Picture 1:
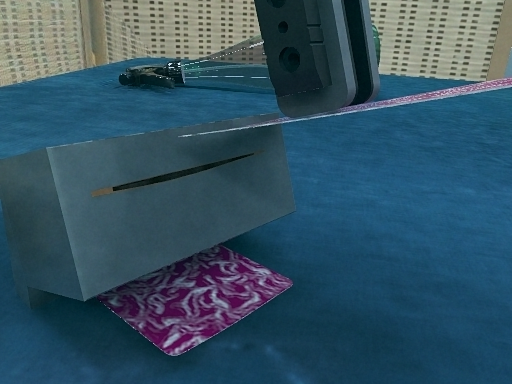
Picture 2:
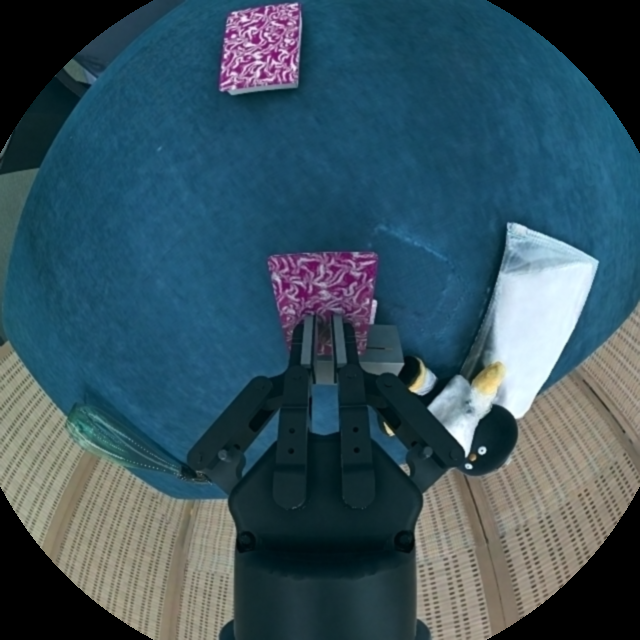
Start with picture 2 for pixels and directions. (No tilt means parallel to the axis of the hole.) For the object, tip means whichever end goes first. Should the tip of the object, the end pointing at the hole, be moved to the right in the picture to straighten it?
No
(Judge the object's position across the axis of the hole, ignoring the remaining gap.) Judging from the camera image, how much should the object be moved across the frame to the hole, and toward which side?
17 mm toward the right
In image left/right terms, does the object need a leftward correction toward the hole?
No
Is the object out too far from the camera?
No
